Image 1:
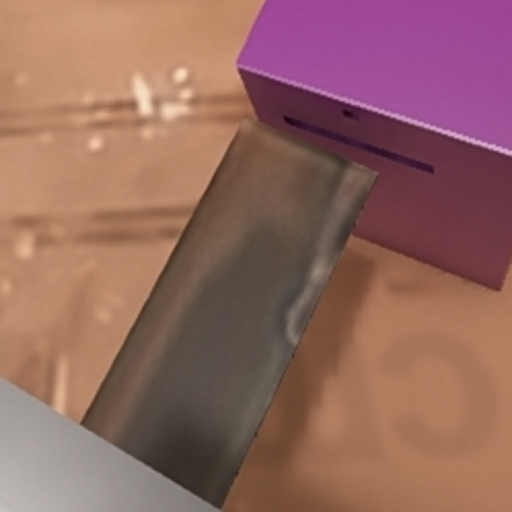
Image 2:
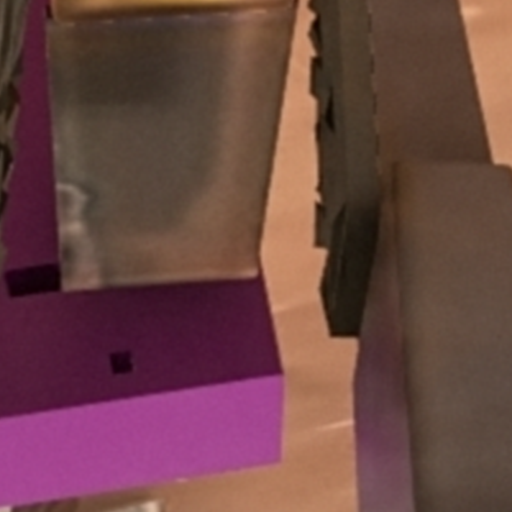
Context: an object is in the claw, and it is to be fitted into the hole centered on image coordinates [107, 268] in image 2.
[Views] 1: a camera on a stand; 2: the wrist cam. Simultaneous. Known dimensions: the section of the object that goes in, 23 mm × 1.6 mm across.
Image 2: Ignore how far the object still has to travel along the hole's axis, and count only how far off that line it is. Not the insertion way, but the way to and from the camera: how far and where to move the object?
3.8 mm farther from the camera

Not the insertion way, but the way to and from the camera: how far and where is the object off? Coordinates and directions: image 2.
3.8 mm too close to the camera

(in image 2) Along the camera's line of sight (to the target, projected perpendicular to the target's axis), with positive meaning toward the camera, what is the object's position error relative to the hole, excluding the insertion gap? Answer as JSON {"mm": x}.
{"mm": 3.8}

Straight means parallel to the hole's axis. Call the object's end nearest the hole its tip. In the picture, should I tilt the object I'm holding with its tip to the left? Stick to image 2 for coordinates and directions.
No

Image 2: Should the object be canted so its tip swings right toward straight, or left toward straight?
Right

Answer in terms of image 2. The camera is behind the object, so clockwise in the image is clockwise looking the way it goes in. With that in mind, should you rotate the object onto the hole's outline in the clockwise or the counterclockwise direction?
Rotate it in the counterclockwise direction.

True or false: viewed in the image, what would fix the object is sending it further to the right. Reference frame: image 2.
False

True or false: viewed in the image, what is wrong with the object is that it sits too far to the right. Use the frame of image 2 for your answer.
True

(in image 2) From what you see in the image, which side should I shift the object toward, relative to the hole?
The left
